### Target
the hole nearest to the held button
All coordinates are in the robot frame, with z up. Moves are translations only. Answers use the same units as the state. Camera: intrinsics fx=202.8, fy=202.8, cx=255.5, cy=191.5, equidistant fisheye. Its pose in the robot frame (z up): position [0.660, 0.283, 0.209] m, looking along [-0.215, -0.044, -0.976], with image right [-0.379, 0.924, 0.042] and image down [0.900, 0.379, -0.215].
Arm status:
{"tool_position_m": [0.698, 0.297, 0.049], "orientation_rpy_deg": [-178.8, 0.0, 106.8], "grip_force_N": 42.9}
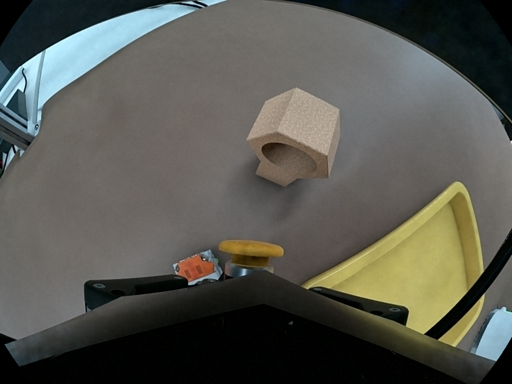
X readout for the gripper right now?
0.698 m

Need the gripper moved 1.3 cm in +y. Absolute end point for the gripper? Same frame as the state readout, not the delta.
[0.698, 0.310, 0.049]

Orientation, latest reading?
[-178.8, 0.0, 106.8]
